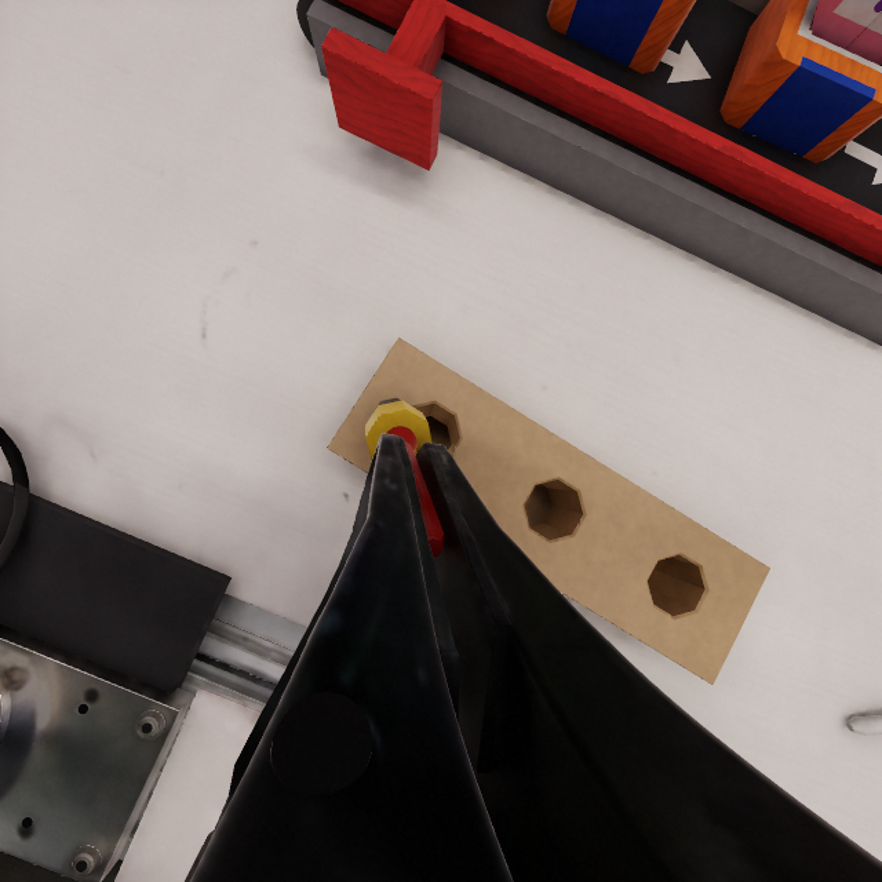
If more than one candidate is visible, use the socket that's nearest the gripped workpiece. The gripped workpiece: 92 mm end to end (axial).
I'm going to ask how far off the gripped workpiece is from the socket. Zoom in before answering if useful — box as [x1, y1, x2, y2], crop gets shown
[290, 310, 510, 530]
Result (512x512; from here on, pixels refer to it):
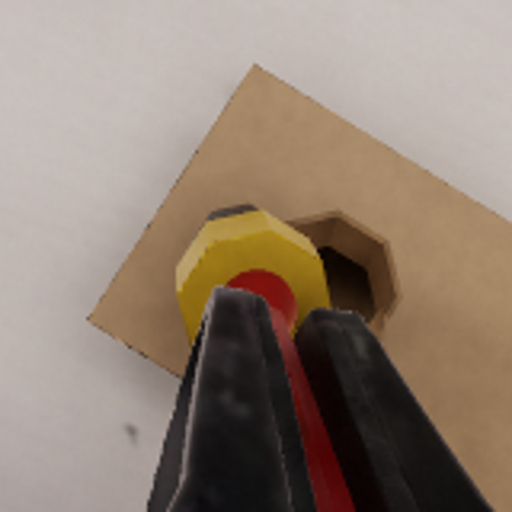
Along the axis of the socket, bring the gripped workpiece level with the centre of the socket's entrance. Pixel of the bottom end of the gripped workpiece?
(242, 255)
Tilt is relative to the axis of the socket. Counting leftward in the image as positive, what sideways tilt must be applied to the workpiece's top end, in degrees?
7°
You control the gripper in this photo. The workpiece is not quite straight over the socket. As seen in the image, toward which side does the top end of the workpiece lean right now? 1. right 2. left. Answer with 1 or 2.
1
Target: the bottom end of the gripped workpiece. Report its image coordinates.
(240, 250)
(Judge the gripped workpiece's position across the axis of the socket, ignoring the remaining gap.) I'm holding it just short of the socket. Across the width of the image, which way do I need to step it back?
To the right.
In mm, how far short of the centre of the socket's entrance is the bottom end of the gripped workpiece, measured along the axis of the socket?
Hard to tell from nearly end-on: about 3 to 21 mm. A look from the side would settle it.
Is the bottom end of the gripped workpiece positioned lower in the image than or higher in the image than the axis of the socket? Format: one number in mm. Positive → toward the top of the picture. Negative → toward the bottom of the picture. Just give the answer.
+5
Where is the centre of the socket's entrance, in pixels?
(326, 285)
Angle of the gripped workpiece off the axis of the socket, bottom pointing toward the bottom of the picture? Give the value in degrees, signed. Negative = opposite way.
-23
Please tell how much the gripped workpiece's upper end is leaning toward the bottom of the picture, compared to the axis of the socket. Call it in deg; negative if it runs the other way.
+23
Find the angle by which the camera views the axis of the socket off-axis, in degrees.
6
